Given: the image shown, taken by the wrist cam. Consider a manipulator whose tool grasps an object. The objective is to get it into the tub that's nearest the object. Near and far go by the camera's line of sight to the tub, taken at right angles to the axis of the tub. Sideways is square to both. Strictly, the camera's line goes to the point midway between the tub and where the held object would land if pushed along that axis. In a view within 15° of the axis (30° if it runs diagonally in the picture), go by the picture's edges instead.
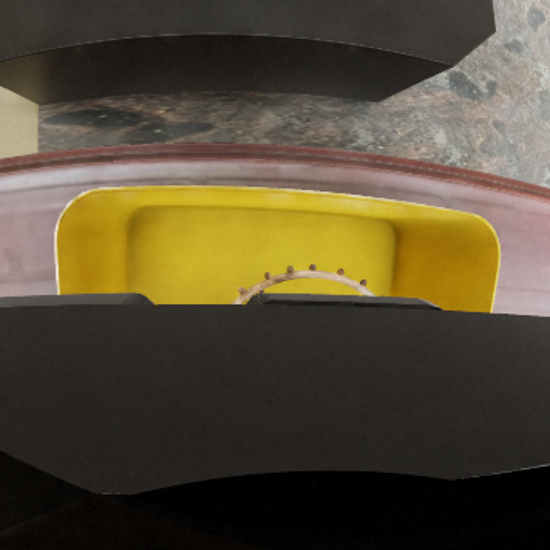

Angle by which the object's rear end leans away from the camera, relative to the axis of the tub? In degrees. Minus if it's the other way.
+1

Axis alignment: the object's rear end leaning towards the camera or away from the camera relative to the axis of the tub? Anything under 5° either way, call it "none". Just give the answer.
none

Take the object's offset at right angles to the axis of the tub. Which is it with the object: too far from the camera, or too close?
Too far from the camera, 6.1 mm.

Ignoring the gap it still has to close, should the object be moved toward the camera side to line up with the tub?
Yes

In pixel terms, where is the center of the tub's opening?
(293, 346)

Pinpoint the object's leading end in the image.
(304, 370)

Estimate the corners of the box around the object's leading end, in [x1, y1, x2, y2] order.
[196, 264, 401, 457]

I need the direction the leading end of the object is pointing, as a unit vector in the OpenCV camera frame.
[-0.07, -0.38, 0.92]

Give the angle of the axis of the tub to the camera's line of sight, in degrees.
23°

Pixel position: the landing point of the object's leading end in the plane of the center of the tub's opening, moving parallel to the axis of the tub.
(301, 365)

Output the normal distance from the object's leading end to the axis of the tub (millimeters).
6.1 mm
